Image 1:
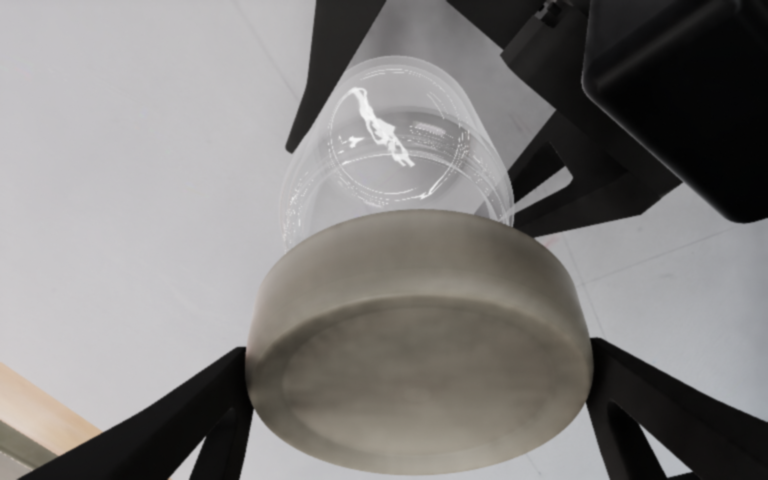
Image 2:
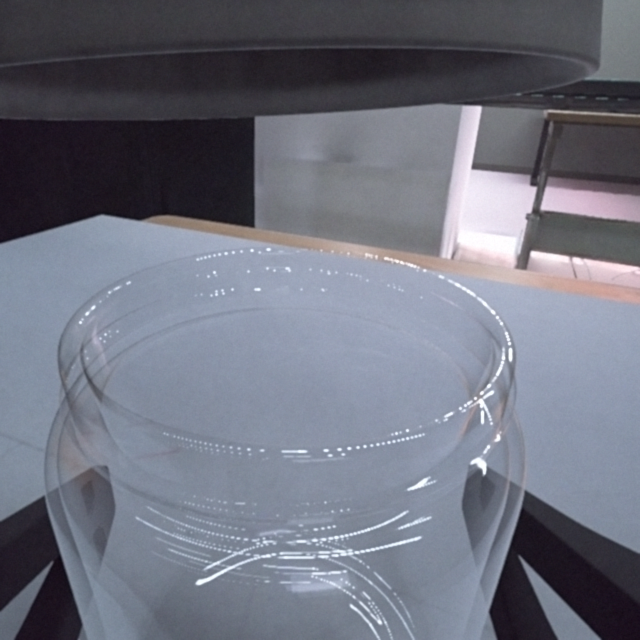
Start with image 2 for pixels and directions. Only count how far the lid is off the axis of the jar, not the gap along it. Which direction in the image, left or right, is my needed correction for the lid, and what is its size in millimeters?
Right, 5 mm

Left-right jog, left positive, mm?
-5 mm

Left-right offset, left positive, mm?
5 mm

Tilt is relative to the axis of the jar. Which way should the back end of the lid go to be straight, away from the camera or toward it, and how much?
Toward the camera, 6 degrees.

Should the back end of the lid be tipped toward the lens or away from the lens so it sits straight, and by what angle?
Toward the lens, 6°

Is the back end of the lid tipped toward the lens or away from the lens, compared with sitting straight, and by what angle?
Away from the lens, 6°

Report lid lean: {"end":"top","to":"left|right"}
{"end":"top","to":"left"}
